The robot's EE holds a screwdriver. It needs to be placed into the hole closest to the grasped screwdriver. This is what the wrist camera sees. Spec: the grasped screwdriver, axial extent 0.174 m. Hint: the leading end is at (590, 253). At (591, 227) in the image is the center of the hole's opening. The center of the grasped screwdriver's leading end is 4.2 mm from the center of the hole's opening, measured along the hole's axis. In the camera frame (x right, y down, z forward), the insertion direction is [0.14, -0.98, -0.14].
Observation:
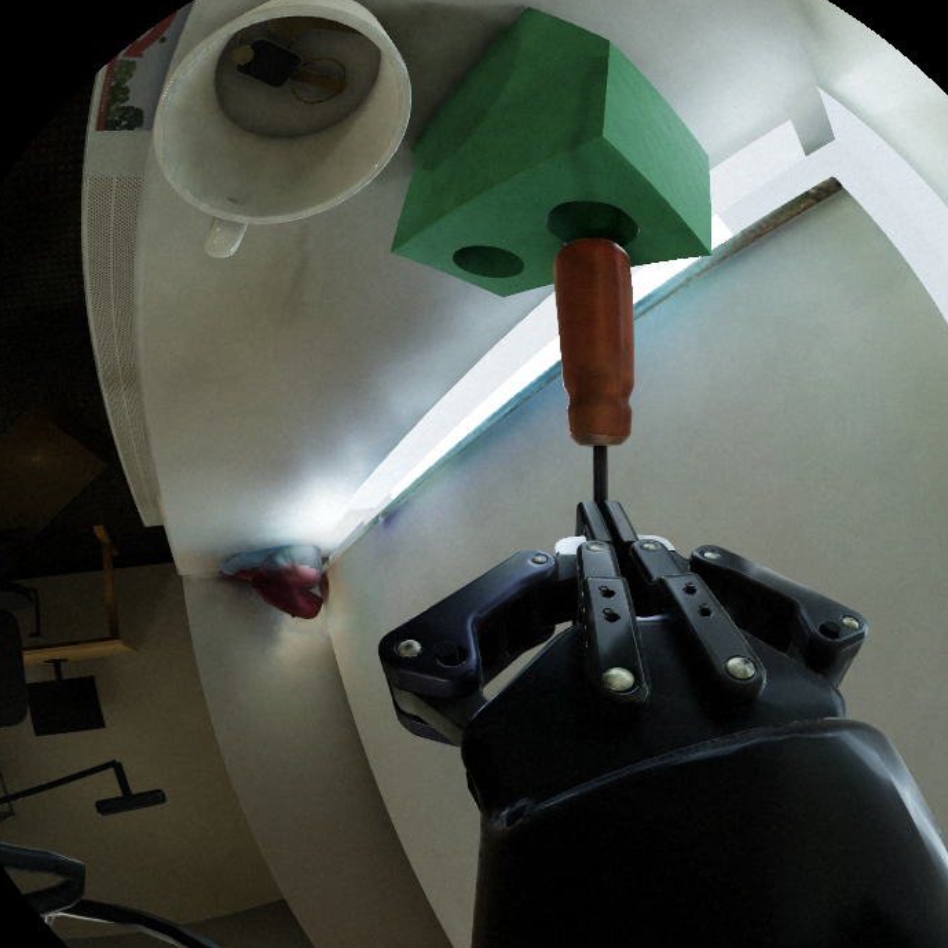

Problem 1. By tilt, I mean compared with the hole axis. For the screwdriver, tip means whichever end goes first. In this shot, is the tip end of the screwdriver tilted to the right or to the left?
It's tilted to the left.
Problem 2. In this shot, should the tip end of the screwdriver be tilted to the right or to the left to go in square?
It should be tilted to the right.
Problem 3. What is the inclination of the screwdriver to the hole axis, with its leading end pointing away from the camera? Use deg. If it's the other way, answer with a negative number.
1
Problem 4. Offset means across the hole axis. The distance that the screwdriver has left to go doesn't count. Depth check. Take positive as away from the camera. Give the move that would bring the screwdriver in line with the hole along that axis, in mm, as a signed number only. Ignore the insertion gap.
-16.1
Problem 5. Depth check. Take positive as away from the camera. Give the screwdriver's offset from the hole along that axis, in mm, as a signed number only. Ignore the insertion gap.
+16.1
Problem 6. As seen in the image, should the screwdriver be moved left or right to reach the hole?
Left
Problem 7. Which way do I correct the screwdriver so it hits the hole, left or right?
left
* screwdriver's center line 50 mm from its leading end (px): (597, 357)
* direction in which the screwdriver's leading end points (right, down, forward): [-0.01, -0.99, -0.11]
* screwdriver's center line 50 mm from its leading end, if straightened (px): (578, 356)
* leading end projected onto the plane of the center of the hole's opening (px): (591, 246)
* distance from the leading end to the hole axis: 16.1 mm
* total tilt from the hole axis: 9 deg
